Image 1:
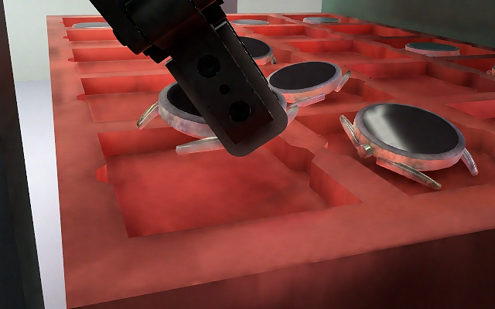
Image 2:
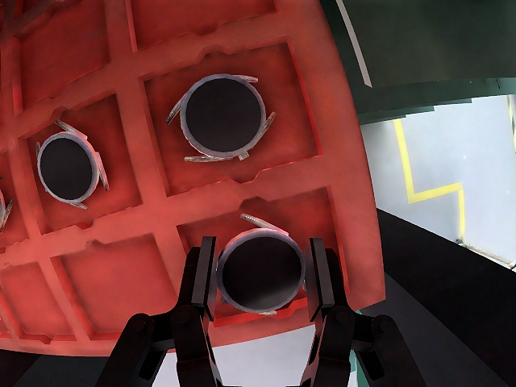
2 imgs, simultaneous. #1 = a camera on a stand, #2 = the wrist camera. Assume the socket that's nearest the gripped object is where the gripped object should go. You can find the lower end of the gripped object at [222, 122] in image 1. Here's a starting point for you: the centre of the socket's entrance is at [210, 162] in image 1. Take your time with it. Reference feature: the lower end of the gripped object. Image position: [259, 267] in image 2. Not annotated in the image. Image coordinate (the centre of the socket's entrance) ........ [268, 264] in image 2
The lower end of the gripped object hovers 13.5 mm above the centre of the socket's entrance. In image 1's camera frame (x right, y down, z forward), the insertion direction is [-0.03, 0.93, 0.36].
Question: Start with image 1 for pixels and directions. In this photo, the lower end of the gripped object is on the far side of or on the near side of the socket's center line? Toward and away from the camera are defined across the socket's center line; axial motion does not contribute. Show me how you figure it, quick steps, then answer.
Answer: Image 1: leading end at [222, 122], socket at [210, 162]
Image 2: leading end at [259, 267], socket at [268, 264]
Let g be the gap along the axis, d the offset away from image 1's camera, and s the offset to the right in image 1
s ≈ 4.0 mm
In image 1 it looks 15.0 mm out along the axis: 0.93 g + 0.37 d = 15.0
In image 2 it looks -5.4 mm across the axis (right is positive): -0.97 d + 0.23 s = -5.4
Solving: g = 13.5 mm, d = 6.5 mm
Final answer: Far side
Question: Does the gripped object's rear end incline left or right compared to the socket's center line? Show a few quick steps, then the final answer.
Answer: Leading end at [222, 122]
10 mm back along its center line: [223, 97]
If it were straight, that would be at [222, 95]
The difference has a component of 0.9 px right
At about 2.77 px/mm, that's 0.9 / 2.77 = 0.3 mm
Its rear end leans asin(0.3 / 10) = 2° that way, so its leading end points left
Final answer: Right
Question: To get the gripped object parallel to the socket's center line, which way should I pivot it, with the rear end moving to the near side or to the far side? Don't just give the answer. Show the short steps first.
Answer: If it were straight, the gripped object would be seen about 73° from end-on
It's seen about 65° from end-on
Its rear end leans 73 - 65 = 8° to the near side, so its leading end points to the far side
Final answer: Far side
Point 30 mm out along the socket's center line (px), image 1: [211, 82]
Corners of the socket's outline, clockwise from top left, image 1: [86, 133], [266, 118], [376, 201], [111, 241]
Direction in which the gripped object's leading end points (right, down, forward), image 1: [-0.07, 0.87, 0.48]
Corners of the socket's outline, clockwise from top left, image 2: [172, 218], [329, 176], [350, 297], [216, 332]
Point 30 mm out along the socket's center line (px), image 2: [273, 288]
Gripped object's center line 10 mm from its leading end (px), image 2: [262, 274]
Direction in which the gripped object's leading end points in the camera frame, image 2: [-0.18, -0.12, 0.98]
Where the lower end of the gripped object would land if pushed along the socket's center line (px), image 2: [257, 257]
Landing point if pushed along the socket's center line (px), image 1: [221, 156]
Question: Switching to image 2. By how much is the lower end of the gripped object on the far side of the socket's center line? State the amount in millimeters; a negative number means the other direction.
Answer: -5.1
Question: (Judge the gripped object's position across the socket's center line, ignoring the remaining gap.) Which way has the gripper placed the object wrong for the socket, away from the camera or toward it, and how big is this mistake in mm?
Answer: Toward the camera, 5.1 mm.
